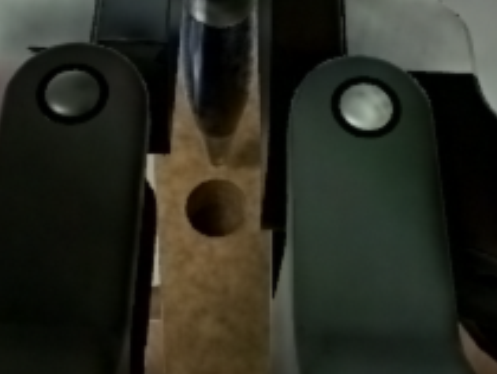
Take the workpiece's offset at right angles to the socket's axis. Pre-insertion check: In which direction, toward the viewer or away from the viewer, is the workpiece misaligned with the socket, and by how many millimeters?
Away from the viewer, 7.1 mm
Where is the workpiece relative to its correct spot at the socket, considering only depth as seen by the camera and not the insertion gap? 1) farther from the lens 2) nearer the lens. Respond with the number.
1
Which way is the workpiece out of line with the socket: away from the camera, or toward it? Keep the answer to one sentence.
It is out of line away from the camera.
